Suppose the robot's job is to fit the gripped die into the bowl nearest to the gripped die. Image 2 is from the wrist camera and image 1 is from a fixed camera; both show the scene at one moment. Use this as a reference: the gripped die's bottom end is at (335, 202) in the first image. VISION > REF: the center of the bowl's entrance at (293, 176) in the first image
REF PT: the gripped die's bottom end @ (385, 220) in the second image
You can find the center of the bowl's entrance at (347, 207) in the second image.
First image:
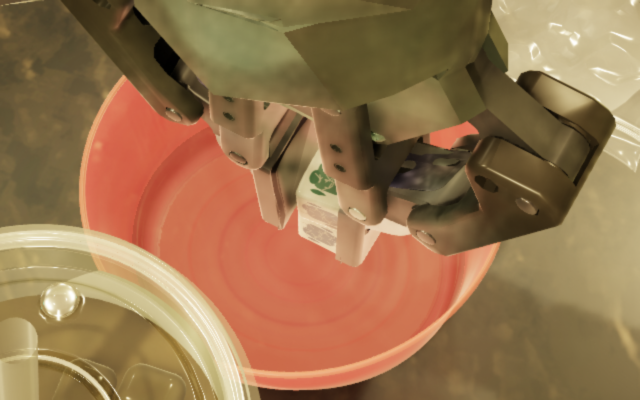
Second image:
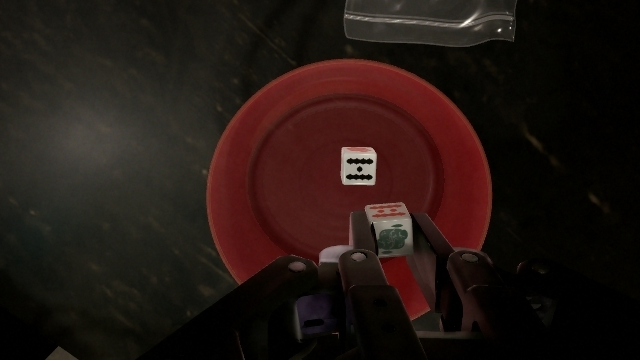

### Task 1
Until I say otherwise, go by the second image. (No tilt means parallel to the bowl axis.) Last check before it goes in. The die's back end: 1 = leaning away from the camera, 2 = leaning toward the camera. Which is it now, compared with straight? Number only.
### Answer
1
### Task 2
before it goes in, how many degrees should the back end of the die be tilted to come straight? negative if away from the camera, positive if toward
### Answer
+5°
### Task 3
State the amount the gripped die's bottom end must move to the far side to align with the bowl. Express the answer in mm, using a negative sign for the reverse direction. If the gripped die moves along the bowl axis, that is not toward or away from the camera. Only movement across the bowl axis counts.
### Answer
-8
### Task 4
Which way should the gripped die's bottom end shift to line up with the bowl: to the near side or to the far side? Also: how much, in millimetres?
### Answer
Near side, 8 mm
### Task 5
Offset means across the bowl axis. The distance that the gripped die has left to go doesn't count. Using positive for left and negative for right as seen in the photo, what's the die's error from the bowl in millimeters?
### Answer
-13 mm
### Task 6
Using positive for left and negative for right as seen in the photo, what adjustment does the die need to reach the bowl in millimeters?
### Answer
+13 mm
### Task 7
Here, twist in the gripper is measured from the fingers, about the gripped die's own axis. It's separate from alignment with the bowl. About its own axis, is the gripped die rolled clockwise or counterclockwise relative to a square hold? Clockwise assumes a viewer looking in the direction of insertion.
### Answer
Counterclockwise
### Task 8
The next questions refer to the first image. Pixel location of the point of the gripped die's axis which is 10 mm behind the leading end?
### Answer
(334, 186)
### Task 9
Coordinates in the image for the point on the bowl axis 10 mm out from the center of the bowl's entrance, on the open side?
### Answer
(292, 157)
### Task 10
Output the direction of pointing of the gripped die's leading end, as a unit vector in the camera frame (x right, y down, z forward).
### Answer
[0.03, 0.41, 0.91]
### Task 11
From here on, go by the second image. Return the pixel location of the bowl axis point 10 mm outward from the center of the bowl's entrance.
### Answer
(349, 215)
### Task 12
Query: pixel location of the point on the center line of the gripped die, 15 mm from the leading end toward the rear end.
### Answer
(391, 237)
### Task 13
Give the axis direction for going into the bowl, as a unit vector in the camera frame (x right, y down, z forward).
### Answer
[0.01, -0.23, 0.97]
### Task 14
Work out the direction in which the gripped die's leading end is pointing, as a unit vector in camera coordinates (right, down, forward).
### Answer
[-0.01, -0.32, 0.95]
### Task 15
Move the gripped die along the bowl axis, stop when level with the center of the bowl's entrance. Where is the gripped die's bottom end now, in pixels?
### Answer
(383, 217)
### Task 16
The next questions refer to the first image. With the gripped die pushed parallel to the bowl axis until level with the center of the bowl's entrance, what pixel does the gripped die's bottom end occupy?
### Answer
(335, 210)
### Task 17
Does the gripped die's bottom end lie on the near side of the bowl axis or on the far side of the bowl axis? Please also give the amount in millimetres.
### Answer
Near side, 11 mm
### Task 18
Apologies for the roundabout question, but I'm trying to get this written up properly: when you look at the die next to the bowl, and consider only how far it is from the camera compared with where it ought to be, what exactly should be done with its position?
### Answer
Move it farther from the camera
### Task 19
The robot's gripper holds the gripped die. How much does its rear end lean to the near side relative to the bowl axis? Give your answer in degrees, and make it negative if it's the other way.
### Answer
5
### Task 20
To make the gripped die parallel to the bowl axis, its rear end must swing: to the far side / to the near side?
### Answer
Far side
